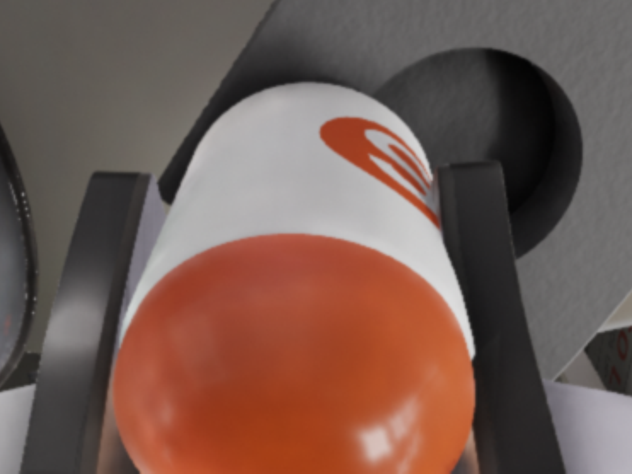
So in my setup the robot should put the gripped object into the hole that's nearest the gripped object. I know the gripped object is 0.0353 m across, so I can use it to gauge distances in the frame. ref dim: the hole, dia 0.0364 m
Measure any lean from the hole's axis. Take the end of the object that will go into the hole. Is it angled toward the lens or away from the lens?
Away from the lens
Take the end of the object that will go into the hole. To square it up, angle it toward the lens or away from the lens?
Toward the lens
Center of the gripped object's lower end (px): (309, 197)
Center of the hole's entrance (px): (466, 169)
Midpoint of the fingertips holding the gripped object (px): (304, 221)
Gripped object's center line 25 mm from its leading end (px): (303, 277)
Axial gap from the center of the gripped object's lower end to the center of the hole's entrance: 1 mm
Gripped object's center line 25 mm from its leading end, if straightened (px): (303, 285)
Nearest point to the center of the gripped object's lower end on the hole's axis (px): (467, 171)
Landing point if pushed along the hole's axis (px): (309, 195)
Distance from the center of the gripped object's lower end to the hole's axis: 23 mm
